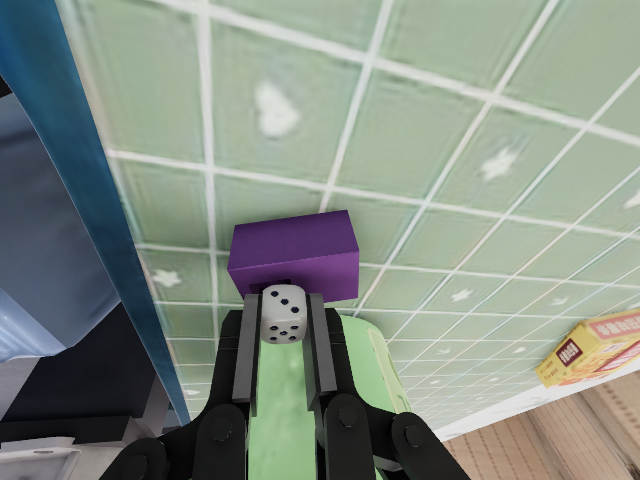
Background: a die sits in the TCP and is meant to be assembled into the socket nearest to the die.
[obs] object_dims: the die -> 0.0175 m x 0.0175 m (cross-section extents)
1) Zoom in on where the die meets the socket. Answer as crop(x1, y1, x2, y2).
crop(220, 240, 330, 350)
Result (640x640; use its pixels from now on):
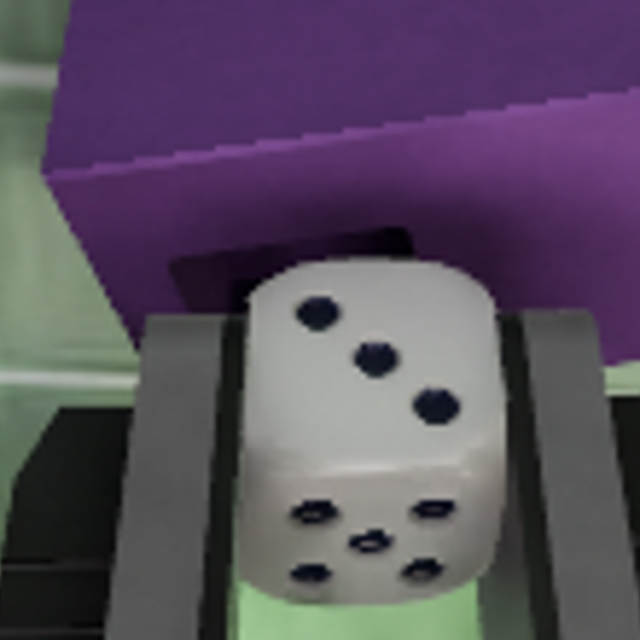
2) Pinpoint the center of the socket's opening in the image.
(311,310)
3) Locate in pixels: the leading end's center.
(365,329)
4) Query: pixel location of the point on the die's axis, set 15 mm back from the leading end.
(370,511)
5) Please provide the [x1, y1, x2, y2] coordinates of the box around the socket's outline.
[162, 224, 444, 388]
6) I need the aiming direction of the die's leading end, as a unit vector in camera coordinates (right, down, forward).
[-0.13, -0.65, 0.75]
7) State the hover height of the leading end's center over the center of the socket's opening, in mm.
4.8 mm
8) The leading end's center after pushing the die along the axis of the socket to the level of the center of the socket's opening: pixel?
(365,276)
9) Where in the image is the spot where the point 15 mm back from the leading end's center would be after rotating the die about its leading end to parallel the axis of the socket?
(368,519)
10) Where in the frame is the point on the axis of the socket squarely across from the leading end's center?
(310,364)
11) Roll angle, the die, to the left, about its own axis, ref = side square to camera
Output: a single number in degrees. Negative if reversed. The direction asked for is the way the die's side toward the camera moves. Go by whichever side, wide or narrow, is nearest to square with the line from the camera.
-4
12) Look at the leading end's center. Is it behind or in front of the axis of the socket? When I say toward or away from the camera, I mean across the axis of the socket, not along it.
in front
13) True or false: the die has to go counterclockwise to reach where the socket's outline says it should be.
True.
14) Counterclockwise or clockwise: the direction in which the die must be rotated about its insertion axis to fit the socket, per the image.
counterclockwise
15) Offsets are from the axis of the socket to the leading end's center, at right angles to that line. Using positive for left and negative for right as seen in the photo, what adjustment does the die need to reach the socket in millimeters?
+4.1 mm
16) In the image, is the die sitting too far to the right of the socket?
Yes
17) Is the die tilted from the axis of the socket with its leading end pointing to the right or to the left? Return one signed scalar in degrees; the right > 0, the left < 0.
0
